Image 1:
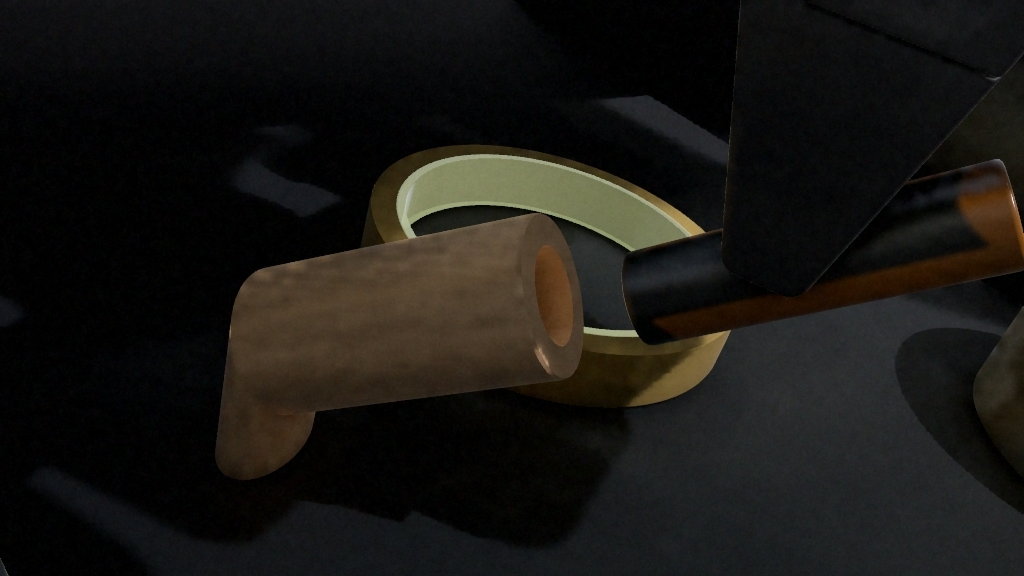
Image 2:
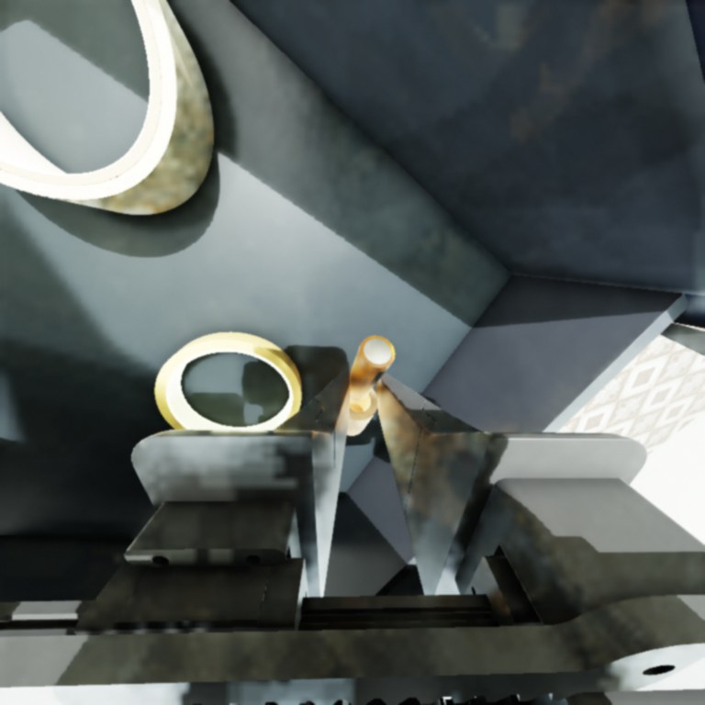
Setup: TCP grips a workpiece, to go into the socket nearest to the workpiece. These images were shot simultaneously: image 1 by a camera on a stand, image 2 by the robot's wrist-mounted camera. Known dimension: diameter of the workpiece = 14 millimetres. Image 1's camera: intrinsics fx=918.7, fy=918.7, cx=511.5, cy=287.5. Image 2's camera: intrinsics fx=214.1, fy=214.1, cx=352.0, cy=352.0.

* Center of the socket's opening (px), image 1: [554, 295]
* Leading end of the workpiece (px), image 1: [631, 300]
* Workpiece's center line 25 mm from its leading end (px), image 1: [805, 261]
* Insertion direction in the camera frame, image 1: [-0.91, 0.16, 0.38]
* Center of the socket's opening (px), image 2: [359, 400]
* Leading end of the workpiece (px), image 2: [356, 389]
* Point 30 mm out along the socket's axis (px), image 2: [366, 381]
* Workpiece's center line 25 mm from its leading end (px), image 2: [364, 374]
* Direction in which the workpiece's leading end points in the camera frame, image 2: [-0.14, 0.44, 0.89]
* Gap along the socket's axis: 10.4 mm
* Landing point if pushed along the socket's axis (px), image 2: [354, 395]
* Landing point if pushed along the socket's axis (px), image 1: [565, 311]
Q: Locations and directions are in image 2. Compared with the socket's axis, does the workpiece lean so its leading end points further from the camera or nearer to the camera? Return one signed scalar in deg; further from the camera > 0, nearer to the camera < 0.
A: +3
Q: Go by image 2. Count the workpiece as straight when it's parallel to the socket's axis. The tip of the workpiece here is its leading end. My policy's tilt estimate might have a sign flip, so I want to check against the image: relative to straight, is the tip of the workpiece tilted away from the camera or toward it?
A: The tip is tilted away from the camera.
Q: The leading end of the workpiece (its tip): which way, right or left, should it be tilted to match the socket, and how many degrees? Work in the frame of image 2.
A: Right, 4°
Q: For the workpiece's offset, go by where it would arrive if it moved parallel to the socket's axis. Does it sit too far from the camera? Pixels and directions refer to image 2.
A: Yes.
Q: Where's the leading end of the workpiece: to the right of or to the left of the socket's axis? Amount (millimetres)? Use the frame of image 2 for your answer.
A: 3.6 mm left
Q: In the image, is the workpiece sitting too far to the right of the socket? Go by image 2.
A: No
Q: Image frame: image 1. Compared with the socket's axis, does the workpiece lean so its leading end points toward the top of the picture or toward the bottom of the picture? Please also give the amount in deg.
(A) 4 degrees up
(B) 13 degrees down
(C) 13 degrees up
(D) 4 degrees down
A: D
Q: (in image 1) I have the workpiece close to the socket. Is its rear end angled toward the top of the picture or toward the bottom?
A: Top
